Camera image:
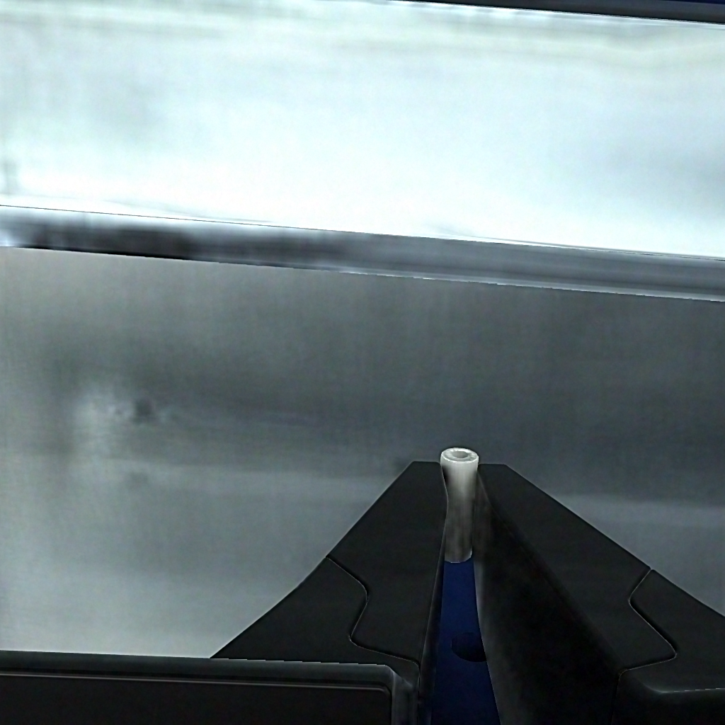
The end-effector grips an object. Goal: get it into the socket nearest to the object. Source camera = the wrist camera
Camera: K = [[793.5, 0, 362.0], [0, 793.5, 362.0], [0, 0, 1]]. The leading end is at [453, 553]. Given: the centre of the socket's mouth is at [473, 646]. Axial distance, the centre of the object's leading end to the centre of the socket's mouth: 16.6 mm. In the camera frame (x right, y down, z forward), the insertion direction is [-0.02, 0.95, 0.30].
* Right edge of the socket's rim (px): [497, 649]
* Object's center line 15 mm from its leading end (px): [459, 454]
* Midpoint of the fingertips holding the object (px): [448, 498]
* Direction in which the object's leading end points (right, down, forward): [-0.02, 0.95, 0.31]
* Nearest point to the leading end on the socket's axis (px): [480, 546]
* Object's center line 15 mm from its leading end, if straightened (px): [459, 454]
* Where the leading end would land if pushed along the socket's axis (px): [447, 654]

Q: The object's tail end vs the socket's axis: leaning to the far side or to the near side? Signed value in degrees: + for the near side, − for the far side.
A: +0.7

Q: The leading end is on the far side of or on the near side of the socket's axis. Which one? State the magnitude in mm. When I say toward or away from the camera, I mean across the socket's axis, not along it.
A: Near side, 2.5 mm

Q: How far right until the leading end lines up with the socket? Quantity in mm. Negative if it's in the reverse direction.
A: +3.7

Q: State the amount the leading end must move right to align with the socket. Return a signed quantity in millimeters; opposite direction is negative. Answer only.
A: +3.7
